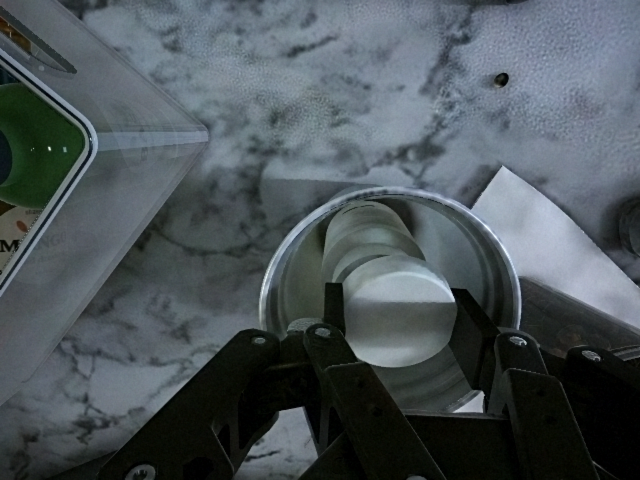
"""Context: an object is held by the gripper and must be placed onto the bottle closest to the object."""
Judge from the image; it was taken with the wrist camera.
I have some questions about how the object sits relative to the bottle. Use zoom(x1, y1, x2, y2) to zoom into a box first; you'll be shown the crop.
zoom(290, 220, 480, 410)
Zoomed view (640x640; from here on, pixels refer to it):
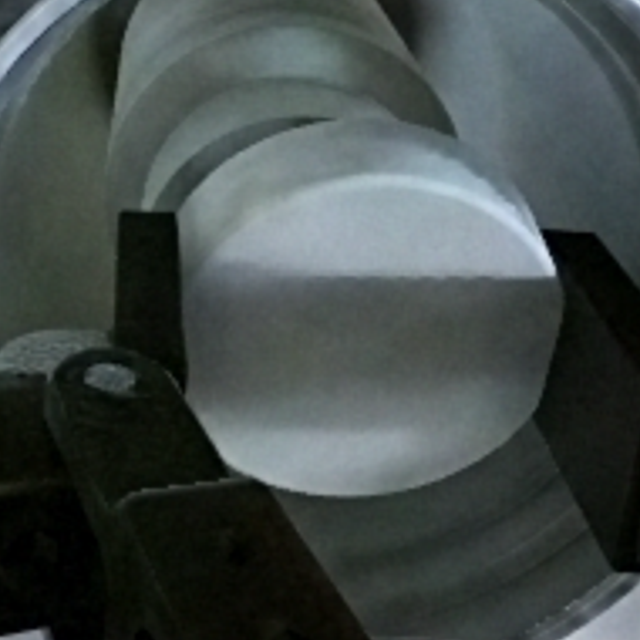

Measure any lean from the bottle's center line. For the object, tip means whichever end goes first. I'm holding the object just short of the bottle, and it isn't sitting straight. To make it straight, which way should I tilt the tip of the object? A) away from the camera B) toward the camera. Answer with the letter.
A

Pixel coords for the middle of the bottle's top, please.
[297, 268]

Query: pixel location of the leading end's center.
[345, 282]

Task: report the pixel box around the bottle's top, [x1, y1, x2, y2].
[137, 116, 461, 411]

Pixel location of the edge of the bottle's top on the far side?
[334, 408]

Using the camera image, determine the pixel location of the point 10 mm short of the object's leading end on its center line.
[359, 334]

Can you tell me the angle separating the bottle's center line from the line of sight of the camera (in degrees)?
24.7

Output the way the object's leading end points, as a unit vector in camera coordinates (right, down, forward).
[0.01, -0.46, 0.89]

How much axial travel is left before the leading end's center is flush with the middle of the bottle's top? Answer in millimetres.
6.0 mm

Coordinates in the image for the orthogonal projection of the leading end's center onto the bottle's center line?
[302, 288]

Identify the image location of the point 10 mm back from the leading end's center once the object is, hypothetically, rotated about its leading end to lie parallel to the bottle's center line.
[356, 319]

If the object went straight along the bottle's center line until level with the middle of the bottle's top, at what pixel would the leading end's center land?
[340, 262]

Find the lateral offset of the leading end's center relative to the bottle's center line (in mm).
5.4
